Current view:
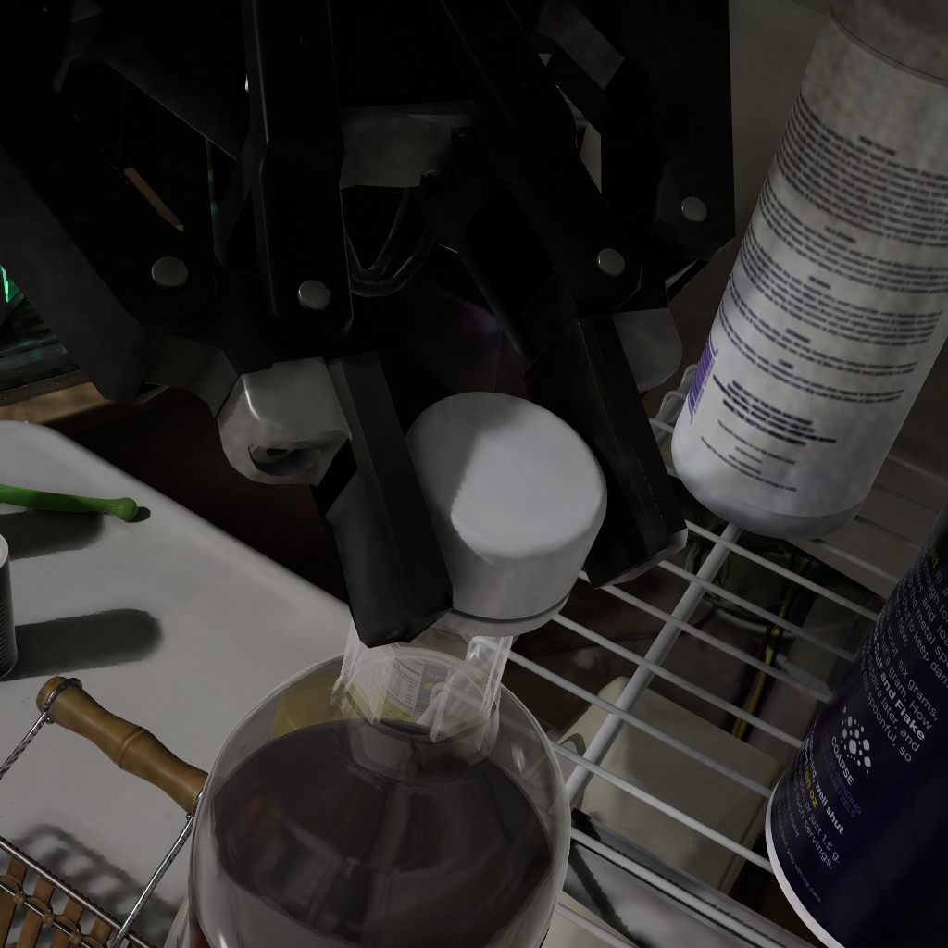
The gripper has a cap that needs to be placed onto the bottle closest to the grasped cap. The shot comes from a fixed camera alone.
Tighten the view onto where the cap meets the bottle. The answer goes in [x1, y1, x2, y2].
[240, 340, 650, 750]
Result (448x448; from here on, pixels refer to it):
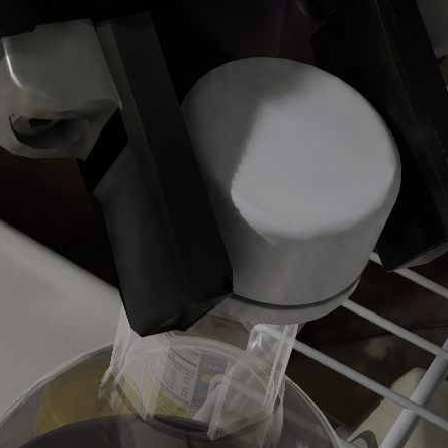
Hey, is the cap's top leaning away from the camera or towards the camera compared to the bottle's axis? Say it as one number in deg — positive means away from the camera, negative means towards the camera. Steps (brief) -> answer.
If it were straight, the cap would be seen about 45° from end-on
It's seen about 40° from end-on
Its top leans 45 - 40 = 5° towards the camera, so its bottom points away from the camera
So: -5
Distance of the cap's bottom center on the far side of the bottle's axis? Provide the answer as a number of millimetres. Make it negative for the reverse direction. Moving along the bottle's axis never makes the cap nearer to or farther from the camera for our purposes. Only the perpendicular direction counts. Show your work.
Bottom at (256, 229), bottle at (216, 291)
Gap along the axis ≈ 9.9 mm
Pushed straight on, it lands at (244, 277)
Its miss has a component of 20.8 px away from the camera
Scale that way ≈ 5.12 px/mm
Offset = 20.8 / 5.12 = 4.1 mm
So: +4.1
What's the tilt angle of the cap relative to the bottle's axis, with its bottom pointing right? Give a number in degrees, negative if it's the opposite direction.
-6
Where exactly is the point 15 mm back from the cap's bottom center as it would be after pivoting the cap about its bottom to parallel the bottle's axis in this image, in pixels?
(277, 152)
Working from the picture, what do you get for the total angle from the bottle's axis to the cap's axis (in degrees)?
8
